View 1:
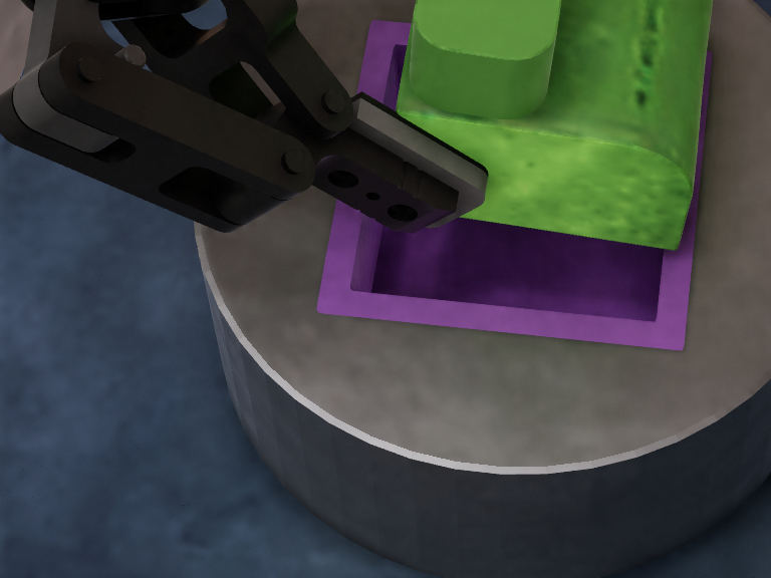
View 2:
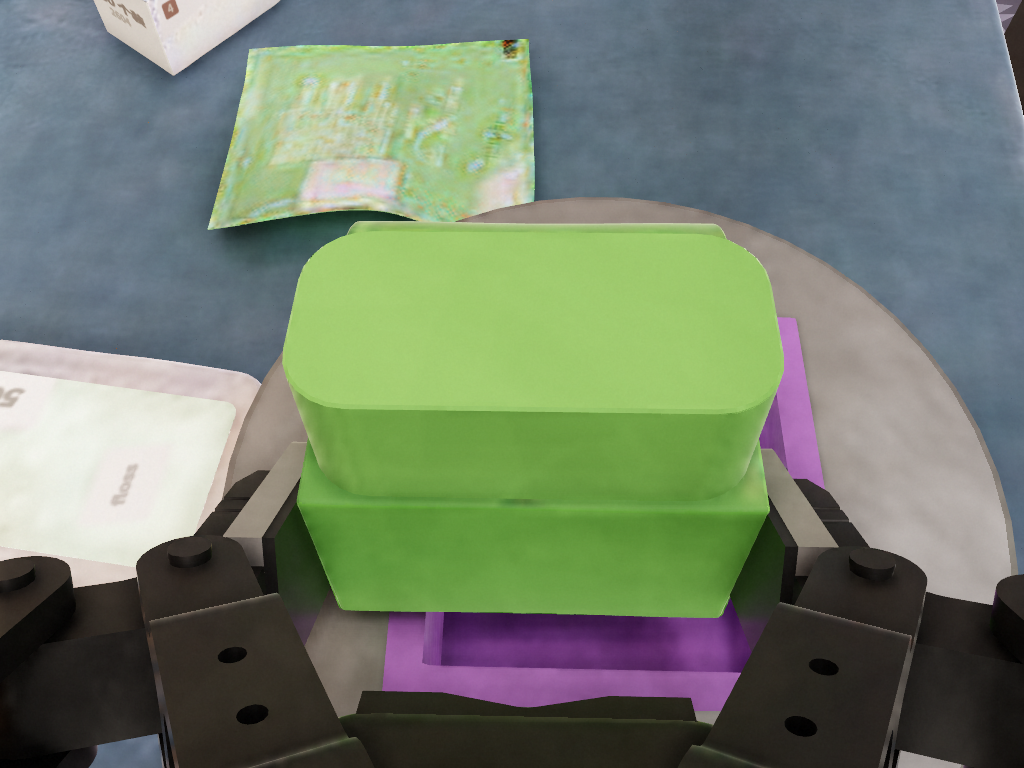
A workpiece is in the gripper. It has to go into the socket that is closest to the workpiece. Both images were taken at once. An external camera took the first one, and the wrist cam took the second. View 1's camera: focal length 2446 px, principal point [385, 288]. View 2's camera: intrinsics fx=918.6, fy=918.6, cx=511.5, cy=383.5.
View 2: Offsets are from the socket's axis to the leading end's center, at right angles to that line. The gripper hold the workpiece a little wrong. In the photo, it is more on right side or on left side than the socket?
Left side
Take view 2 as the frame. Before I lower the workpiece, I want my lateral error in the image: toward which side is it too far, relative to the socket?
The left.
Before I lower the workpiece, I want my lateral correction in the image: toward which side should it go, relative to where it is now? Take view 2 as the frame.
The right.
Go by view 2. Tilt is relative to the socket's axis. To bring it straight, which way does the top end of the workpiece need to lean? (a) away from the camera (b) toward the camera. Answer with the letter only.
b
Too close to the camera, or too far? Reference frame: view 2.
Too far.
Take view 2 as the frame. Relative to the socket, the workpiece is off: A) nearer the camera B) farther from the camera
B
